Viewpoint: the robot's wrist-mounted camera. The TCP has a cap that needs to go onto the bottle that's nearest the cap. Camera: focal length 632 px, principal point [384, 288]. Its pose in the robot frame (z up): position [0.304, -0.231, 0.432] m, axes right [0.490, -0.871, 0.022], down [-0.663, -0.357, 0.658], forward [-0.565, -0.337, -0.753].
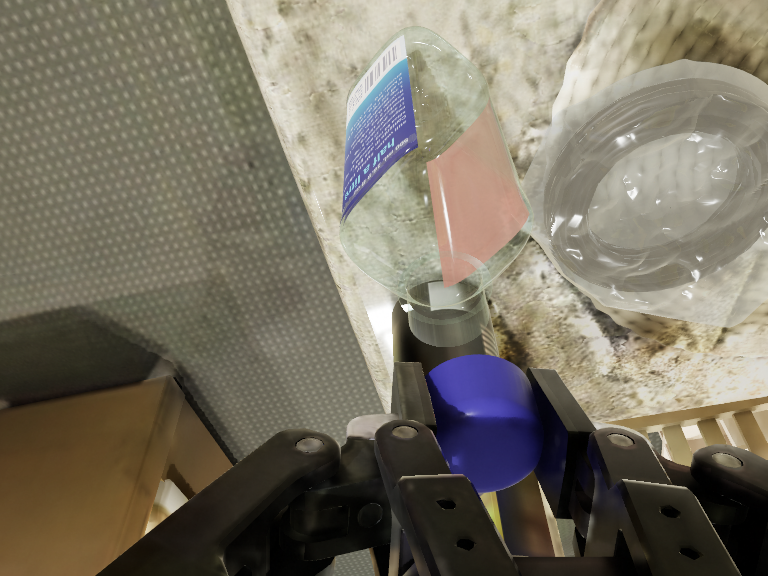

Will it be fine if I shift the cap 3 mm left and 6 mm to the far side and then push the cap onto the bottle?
No. Swing the cap's tail end 9° to the far side, pivoting on its leading end. Then make that move, and push it straight on.
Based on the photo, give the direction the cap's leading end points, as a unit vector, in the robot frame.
[-0.13, -0.09, -0.99]
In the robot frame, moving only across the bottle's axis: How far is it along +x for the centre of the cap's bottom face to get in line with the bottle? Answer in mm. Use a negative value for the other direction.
-7
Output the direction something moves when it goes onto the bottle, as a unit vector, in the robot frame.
[0.00, 0.00, -1.00]
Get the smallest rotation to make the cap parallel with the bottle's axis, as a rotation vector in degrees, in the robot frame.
[5, -8, 0]
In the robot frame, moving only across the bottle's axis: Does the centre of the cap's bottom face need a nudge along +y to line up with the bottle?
No
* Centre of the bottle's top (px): [448, 319]
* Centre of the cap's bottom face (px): [472, 400]
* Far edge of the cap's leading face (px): [479, 441]
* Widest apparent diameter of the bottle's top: 81 px
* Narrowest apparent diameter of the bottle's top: 58 px
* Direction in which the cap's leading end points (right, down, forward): [-0.01, -0.53, 0.85]
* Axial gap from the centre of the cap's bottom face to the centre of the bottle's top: 37 mm
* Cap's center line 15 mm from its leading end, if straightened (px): [480, 448]
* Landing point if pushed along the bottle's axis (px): [457, 304]
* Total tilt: 9°
